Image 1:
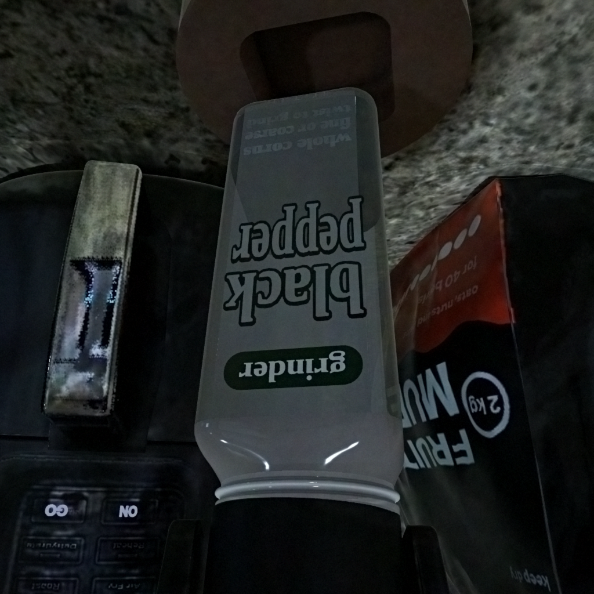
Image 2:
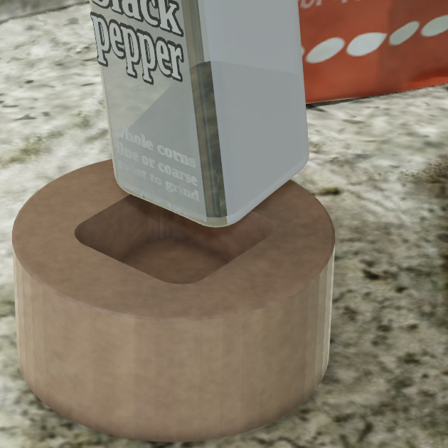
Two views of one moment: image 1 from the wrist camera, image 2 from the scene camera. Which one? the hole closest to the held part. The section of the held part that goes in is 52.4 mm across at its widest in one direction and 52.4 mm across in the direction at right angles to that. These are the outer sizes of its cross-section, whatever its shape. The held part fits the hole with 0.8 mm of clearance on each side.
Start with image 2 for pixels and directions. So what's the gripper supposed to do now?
Swing the held part's rear end 6° to the right and 6° away from the viewer, pivoting on its leading end. Shift the held part 12.8 mm to the left and 6.0 mm toward the viewer. Then slide it straight in.
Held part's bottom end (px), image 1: (312, 145)
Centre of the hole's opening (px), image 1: (322, 83)
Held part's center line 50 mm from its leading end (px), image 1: (311, 247)
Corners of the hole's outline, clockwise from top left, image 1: (231, 36), (390, 5), (396, 121), (272, 139)
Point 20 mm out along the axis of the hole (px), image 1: (322, 124)
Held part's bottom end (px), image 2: (212, 175)
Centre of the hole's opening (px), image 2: (174, 229)
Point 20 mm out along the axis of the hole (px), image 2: (174, 178)
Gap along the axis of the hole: 17.9 mm
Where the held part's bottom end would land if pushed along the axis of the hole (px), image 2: (212, 221)
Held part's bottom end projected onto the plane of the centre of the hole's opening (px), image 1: (312, 109)
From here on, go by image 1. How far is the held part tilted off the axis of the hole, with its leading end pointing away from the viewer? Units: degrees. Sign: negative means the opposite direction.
+9
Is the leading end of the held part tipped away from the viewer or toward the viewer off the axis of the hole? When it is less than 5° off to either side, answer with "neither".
Away
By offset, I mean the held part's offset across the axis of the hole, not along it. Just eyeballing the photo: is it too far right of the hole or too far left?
It's too far left.
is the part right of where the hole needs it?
no
